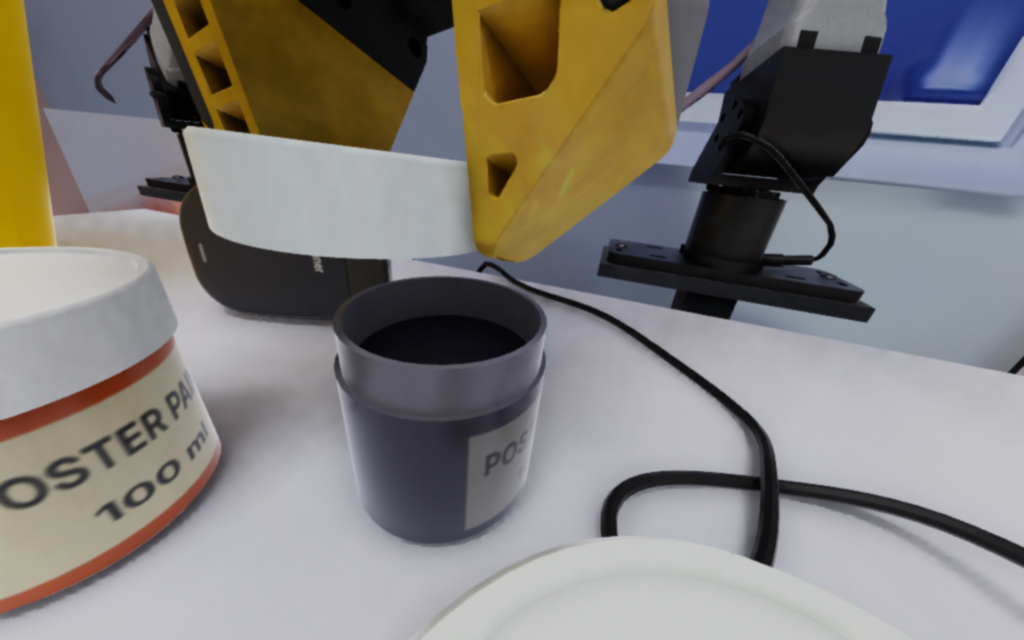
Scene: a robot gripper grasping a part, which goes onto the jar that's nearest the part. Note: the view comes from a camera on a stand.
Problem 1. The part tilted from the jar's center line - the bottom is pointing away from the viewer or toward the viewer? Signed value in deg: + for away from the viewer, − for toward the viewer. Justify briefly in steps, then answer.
If it were straight, the part would be seen about 78° from end-on
It's seen about 79° from end-on
Its upper end leans 79 - 78 = 1° away from the viewer, so its bottom points toward the viewer
=> -1

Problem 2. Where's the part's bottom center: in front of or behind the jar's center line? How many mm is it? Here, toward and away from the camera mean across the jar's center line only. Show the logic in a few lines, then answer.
Bottom at [376, 227], jar at [446, 309]
Gap along the axis ≈ 17.7 mm
Pushed straight on, it lands at [383, 300]
Its miss has a component of 11.3 px away from the viewer
Scale that way ≈ 1.71 px/mm
Offset = 11.3 / 1.71 = 6.6 mm
=> behind, 6.6 mm

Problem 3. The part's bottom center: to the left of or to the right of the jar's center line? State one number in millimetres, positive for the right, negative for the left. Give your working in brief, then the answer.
Bottom at [376, 227], jar at [446, 309]
Gap along the axis ≈ 17.7 mm
Pushed straight on, it lands at [383, 300]
Its miss has a component of 62.8 px to the left
Scale that way ≈ 4.3 px/mm
Offset = 62.8 / 4.3 = 14.6 mm
=> -14.6

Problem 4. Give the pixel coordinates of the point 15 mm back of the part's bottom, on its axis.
[370, 150]

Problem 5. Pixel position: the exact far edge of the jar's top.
[438, 275]

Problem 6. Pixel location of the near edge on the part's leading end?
[360, 261]

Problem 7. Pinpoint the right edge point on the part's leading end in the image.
[495, 234]

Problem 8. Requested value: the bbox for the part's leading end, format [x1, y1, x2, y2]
[210, 207, 498, 261]

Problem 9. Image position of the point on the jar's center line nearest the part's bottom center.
[446, 235]
